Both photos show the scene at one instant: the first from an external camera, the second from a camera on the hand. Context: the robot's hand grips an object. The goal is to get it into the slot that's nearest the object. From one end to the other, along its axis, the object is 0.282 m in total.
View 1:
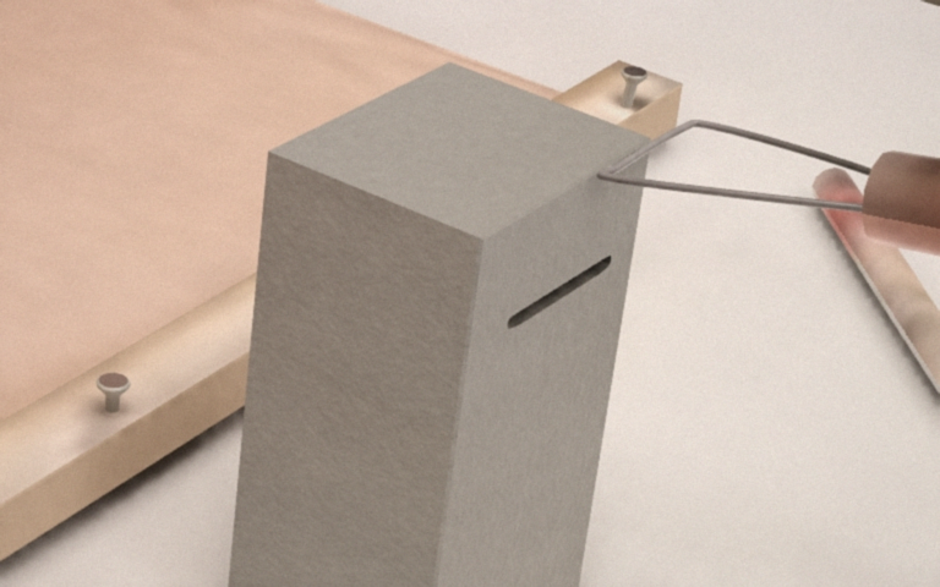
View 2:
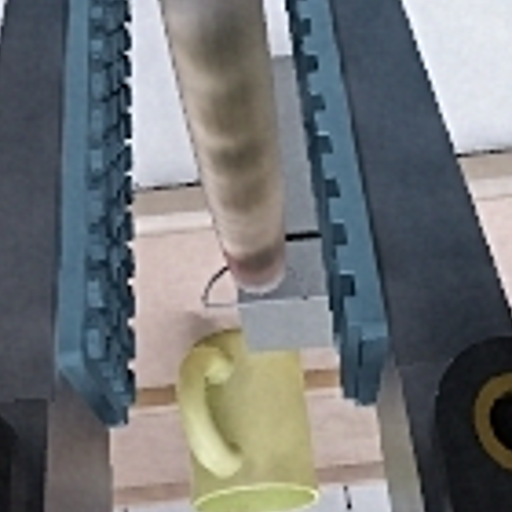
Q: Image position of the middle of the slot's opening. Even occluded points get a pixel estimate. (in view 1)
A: (560, 292)
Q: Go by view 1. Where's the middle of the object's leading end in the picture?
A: (640, 148)
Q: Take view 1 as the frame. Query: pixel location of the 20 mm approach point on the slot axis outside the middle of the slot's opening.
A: (650, 329)
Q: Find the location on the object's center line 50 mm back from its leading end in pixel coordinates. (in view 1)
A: (877, 191)
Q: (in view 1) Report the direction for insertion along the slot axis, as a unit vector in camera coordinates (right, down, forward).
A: [-0.83, -0.35, 0.44]
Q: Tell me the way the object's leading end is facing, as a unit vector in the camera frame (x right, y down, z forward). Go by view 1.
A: [-0.83, -0.18, 0.53]
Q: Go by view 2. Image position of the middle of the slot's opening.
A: (311, 235)
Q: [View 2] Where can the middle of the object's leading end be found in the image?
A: (257, 302)
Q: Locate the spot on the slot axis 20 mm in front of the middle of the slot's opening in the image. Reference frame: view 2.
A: (309, 208)
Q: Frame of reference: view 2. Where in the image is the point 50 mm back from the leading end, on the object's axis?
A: (250, 266)
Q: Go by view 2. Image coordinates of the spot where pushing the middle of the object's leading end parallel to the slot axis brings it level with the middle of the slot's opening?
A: (258, 304)
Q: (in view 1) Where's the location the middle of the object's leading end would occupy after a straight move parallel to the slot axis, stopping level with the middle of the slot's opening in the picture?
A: (634, 146)
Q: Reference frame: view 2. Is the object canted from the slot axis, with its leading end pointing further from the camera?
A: Yes
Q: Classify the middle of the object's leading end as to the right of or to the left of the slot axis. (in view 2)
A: Left
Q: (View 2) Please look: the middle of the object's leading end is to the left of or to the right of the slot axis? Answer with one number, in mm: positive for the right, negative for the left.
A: -21.2
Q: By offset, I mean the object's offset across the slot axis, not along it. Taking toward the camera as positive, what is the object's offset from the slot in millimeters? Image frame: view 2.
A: 23.5 mm
